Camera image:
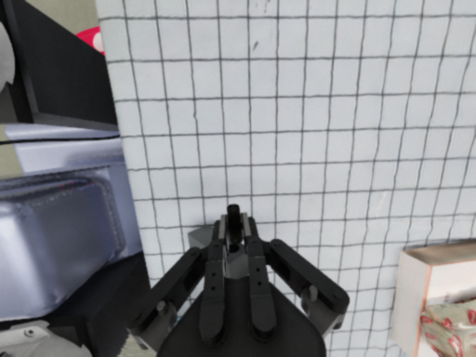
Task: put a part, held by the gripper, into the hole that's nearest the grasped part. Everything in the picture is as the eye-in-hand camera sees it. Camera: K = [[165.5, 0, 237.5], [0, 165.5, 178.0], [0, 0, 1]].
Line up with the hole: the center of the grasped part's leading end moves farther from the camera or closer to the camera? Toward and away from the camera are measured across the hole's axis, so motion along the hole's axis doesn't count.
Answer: Farther
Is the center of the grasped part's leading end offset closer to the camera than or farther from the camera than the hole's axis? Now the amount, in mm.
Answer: Closer, 7 mm
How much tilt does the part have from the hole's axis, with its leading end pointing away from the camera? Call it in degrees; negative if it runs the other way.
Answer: 10
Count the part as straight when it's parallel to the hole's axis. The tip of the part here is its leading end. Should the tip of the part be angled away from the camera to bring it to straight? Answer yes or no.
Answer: no
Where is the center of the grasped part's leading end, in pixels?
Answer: (236, 239)
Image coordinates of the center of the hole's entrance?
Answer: (232, 248)
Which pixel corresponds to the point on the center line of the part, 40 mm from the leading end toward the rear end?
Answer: (233, 209)
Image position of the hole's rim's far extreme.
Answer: (231, 244)
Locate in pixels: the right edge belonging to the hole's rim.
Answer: (239, 247)
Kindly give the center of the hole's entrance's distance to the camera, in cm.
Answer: 21.9 cm
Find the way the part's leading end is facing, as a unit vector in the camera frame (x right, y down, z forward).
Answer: [0.08, 0.92, 0.38]
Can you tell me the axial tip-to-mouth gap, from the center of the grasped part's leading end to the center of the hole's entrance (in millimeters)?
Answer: 16 mm
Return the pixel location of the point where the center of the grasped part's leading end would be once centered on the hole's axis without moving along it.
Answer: (231, 236)
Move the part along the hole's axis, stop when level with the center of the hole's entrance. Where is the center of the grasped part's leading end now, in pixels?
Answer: (237, 251)
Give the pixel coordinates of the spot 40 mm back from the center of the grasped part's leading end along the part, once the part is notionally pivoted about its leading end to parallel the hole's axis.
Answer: (233, 206)
